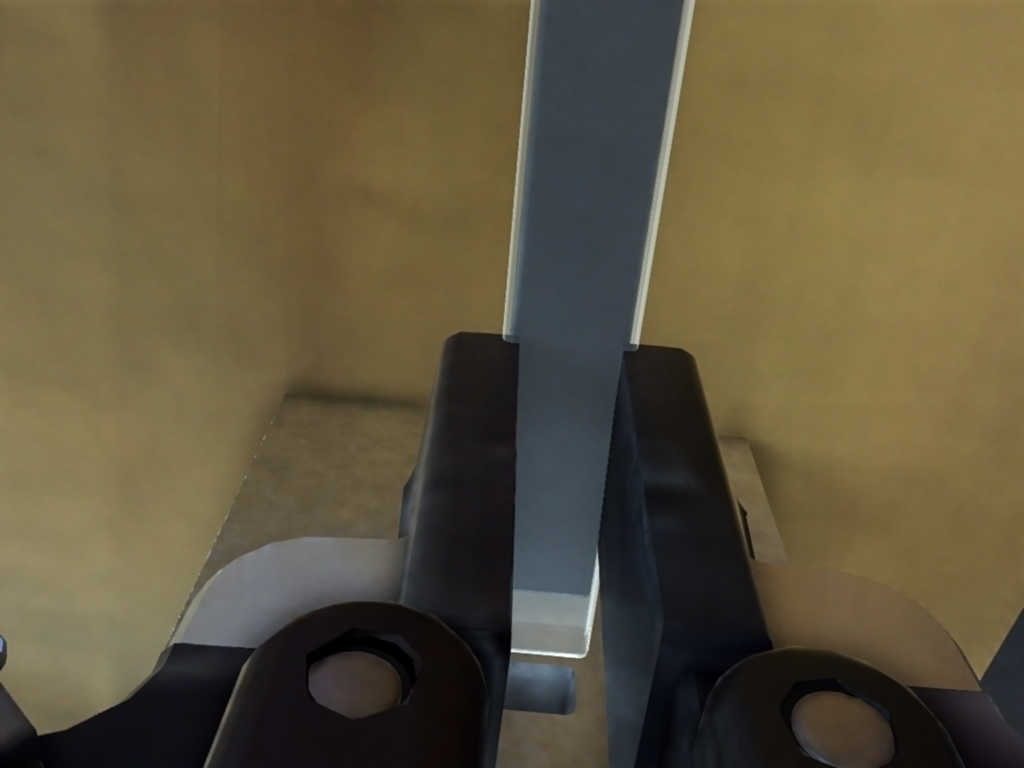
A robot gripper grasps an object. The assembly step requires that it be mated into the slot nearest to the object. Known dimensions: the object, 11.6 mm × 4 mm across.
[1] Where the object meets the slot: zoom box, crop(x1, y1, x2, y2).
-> crop(240, 198, 810, 768)
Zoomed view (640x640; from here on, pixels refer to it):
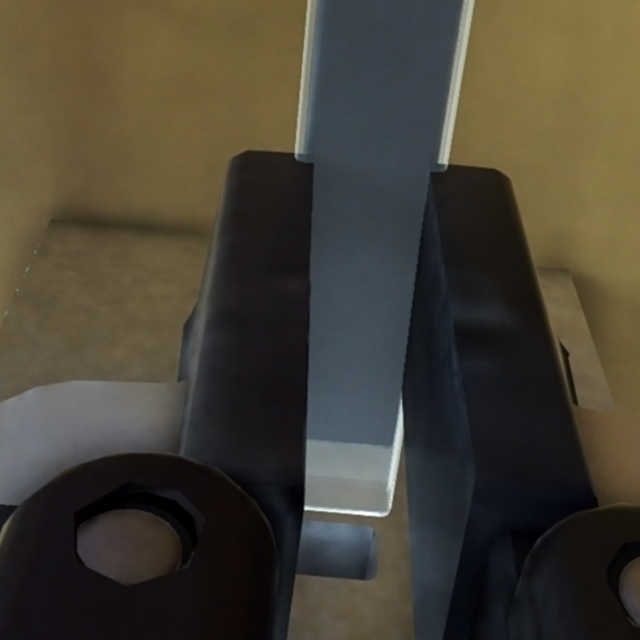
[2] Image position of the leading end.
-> (327, 499)
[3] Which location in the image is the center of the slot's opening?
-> (304, 546)
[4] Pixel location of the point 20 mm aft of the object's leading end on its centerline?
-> (349, 324)
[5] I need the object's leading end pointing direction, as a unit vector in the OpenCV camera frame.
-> [-0.08, 0.87, 0.48]
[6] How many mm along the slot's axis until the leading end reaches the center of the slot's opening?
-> 11.0 mm
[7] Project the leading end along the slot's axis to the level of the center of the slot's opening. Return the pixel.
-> (316, 580)
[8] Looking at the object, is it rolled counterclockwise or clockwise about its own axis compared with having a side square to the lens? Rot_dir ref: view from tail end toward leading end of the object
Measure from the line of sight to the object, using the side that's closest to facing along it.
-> Counterclockwise
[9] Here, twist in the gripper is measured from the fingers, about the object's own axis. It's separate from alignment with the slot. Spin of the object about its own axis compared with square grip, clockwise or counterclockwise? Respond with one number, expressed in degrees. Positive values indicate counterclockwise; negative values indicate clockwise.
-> -0.7
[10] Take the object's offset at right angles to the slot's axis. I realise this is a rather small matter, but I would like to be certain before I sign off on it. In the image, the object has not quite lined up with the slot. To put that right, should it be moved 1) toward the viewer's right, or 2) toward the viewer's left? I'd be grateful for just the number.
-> 2
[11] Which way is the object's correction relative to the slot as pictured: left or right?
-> Left
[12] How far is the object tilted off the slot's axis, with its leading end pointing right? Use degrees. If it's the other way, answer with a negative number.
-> +0.8
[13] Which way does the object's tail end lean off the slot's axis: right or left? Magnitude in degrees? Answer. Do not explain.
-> 0.8° left
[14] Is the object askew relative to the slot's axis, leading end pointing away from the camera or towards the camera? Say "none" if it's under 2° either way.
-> none
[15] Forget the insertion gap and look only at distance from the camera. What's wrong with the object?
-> Too close to the camera.
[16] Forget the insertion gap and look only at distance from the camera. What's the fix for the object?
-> Move it away from the camera.
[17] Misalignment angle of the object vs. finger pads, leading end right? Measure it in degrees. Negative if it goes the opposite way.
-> -0.1
